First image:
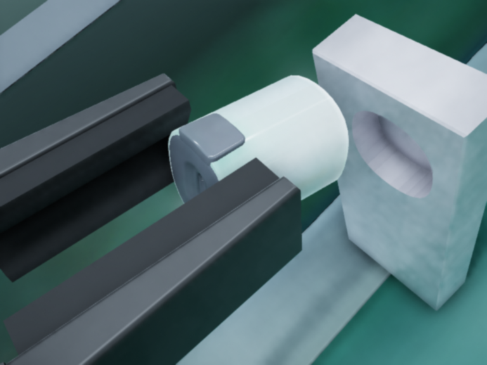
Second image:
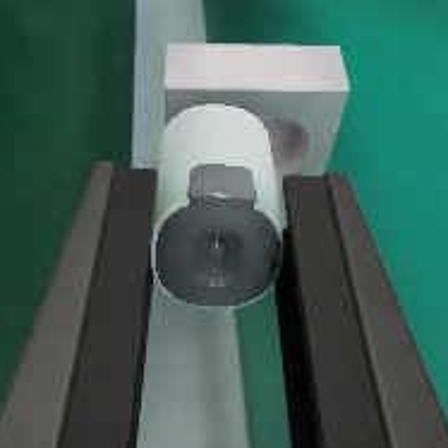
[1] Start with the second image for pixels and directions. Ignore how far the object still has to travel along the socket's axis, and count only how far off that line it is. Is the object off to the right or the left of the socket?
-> It's off to the left.
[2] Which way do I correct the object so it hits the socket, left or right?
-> right
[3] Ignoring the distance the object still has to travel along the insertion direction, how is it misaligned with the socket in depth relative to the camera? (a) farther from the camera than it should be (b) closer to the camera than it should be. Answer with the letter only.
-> b
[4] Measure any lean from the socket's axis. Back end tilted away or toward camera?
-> toward
